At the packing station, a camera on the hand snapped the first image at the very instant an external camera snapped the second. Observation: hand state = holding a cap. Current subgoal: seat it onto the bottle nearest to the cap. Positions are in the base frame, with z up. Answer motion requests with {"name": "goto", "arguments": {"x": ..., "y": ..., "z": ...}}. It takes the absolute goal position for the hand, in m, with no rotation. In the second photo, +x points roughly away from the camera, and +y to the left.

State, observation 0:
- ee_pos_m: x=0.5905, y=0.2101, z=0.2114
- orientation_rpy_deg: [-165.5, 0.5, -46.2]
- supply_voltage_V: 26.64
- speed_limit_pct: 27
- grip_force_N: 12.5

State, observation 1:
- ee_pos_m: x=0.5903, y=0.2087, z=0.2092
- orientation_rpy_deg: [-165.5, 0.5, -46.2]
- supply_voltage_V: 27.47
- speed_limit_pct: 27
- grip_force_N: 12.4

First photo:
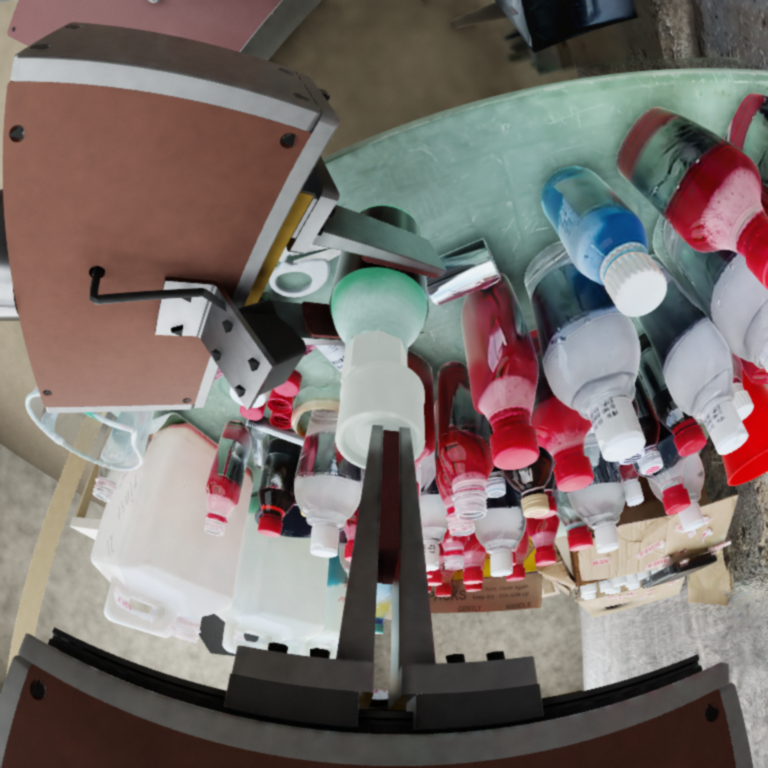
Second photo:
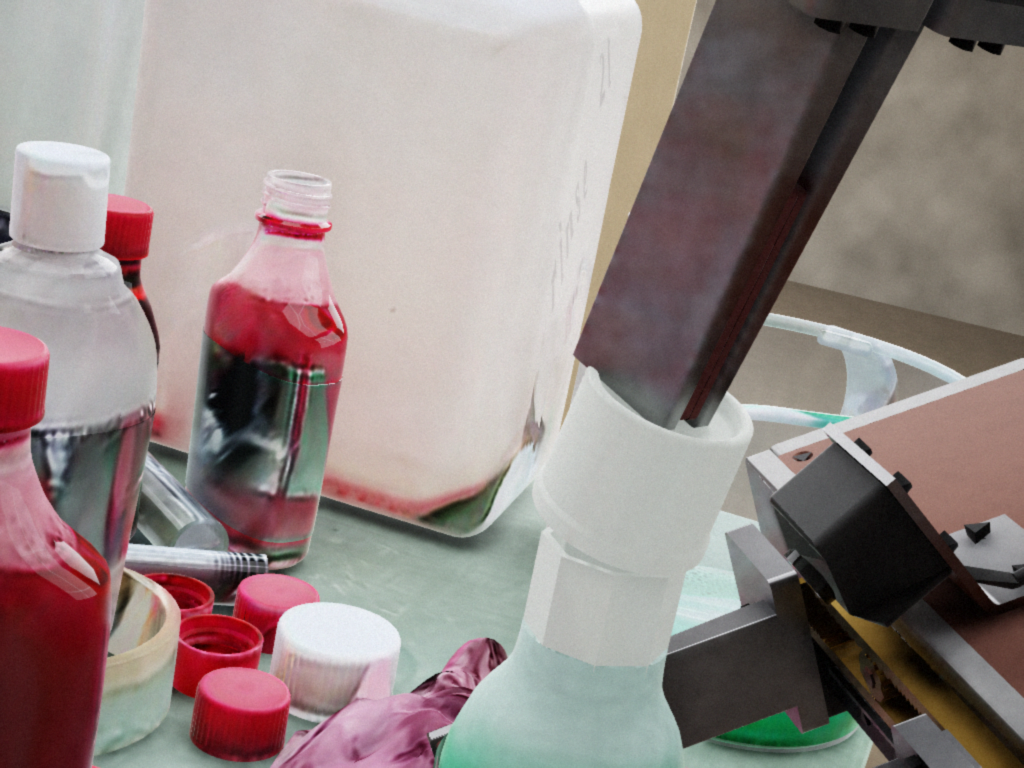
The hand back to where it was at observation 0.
{"name": "goto", "arguments": {"x": 0.5905, "y": 0.2101, "z": 0.2114}}
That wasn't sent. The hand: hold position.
{"name": "goto", "arguments": {"x": 0.5903, "y": 0.2087, "z": 0.2092}}
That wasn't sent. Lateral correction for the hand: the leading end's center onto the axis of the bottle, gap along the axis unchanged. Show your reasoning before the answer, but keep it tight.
Now at x=0.5903, y=0.2087, z=0.2092
Move by x=0.0038, y=-0.0011, z=0.0000
x: 0.5903 + 0.0038 = 0.5941
y: 0.2087 - 0.0011 = 0.2076
z: 0.2092 + 0.0000 = 0.2092
Final answer: {"name": "goto", "arguments": {"x": 0.5941, "y": 0.2076, "z": 0.2092}}
